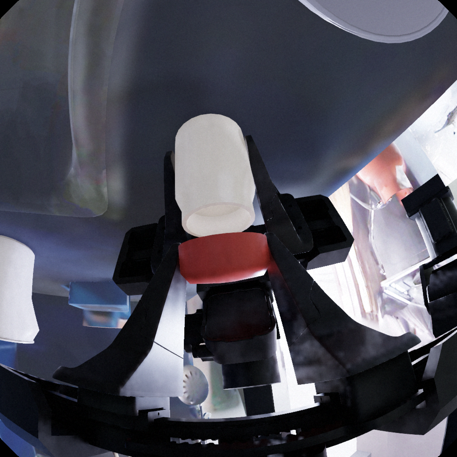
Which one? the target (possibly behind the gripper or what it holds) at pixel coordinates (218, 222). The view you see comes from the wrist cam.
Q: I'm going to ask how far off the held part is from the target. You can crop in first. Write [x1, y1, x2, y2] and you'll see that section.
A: [150, 170, 280, 300]
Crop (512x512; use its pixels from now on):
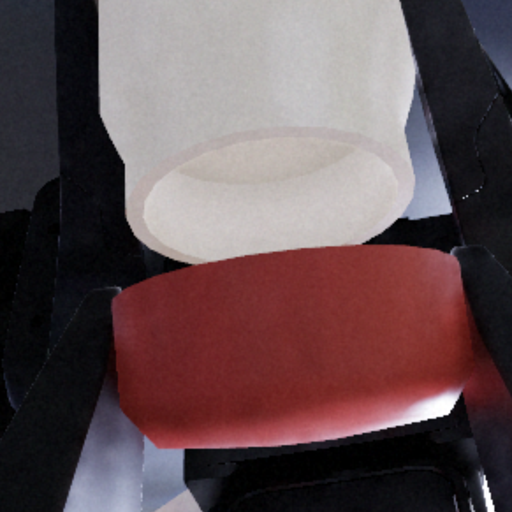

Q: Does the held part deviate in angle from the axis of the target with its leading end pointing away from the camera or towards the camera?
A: Towards

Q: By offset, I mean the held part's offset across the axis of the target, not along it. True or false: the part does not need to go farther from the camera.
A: True

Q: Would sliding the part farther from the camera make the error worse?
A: Yes
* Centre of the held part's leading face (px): [286, 292]
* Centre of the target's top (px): [271, 208]
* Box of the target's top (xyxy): [127, 127, 413, 269]
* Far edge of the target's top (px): [279, 267]
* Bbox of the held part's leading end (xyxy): [111, 244, 460, 325]
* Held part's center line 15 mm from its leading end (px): [301, 417]
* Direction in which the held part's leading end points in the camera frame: [-0.12, -0.96, 0.26]
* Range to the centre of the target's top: 9.8 cm
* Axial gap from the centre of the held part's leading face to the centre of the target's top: 8.0 mm
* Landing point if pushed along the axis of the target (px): [278, 233]
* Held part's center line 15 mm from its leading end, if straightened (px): [302, 413]
